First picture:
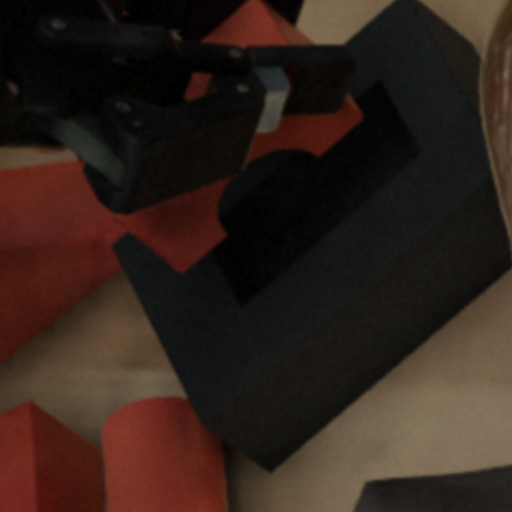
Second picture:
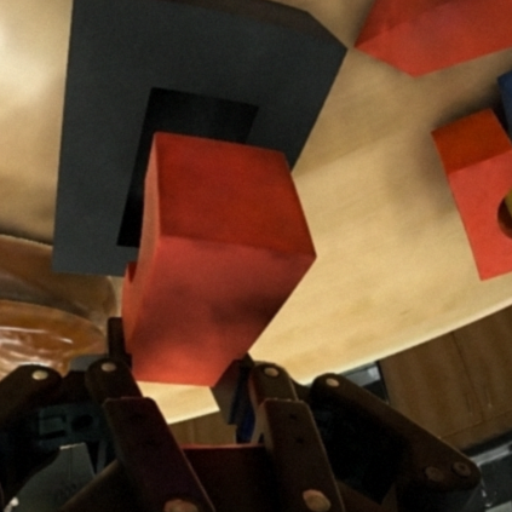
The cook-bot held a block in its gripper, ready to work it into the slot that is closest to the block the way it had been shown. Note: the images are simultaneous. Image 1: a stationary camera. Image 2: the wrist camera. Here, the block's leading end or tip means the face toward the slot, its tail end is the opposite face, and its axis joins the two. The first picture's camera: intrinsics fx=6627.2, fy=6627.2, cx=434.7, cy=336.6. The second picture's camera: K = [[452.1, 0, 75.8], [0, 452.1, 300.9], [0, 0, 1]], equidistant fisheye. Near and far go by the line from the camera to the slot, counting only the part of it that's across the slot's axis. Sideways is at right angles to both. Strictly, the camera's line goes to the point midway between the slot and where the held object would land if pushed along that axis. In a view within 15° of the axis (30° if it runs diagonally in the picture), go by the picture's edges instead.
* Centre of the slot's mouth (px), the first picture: [310, 193]
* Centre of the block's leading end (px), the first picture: [250, 160]
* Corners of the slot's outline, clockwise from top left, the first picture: [201, 232], [379, 78], [421, 152], [240, 308]
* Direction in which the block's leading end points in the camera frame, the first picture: [0.51, 0.43, 0.75]
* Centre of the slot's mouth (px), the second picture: [180, 182]
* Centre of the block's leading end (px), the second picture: [191, 231]
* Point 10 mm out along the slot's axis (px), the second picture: [184, 200]
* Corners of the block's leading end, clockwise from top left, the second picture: [154, 129], [283, 150], [212, 299], [121, 290]
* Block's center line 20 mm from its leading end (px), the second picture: [195, 281]
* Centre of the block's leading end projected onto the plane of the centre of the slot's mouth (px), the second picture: [180, 176]
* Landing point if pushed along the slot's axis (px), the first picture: [304, 201]

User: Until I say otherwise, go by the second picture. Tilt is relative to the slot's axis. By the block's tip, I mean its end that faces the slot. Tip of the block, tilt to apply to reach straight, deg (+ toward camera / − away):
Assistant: -1.5°

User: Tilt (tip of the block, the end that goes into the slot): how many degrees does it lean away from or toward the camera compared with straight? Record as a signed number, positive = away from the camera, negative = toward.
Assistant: -1.5°

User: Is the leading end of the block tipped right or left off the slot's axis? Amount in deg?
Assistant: 4.0° right

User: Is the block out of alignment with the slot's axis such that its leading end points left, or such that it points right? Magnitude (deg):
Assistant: 4.0° right

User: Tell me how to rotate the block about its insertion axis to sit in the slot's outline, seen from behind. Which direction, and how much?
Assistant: Clockwise, 2.6 degrees

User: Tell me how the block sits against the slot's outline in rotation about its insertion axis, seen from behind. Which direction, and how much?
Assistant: Counterclockwise, 2.6 degrees

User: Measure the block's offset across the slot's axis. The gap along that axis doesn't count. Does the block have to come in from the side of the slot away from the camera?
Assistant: No
